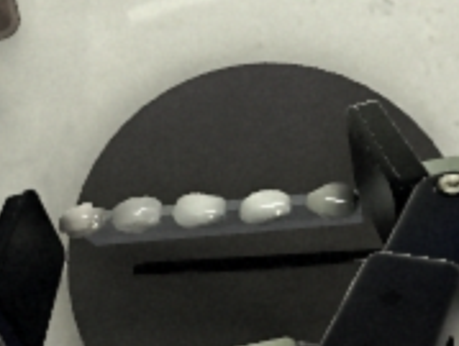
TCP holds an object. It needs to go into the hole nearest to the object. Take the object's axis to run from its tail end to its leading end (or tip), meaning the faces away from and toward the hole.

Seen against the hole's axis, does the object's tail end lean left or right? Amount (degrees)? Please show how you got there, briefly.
Leading end at (222, 231)
30 mm back along its center line: (197, 211)
If it were straight, that would be at (214, 227)
The difference has a component of 17.1 px left
At about 4.32 px/mm, that's 17.1 / 4.32 = 4.0 mm
Its tail end leans asin(4.0 / 30) = 8° that way, so its leading end points right
Final answer: 8 degrees left

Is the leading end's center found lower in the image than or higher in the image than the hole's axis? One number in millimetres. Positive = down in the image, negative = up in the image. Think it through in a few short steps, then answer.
Leading end at (222, 231), hole at (263, 262)
Gap along the axis ≈ 6.6 mm
Pushed straight in, it lands at (223, 231)
Its miss has a component of 31.0 px up in the image
Scale that way ≈ 3.45 px/mm
Offset = 31.0 / 3.45 = 9.0 mm
Final answer: -9.0

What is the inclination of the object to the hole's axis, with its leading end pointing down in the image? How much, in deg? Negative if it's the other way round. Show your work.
Leading end at (222, 231)
30 mm back along its center line: (197, 211)
If it were straight, that would be at (214, 227)
The difference has a component of 16.4 px up in the image
At about 4.33 px/mm, that's 16.4 / 4.33 = 3.8 mm
Its tail end leans asin(3.8 / 30) = 7° that way, so its leading end points down in the image
Final answer: 7

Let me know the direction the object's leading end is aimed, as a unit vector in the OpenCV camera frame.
[0.24, 0.17, 0.96]

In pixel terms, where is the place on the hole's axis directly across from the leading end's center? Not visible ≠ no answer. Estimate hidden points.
(264, 263)

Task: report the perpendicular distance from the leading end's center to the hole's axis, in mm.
14.7
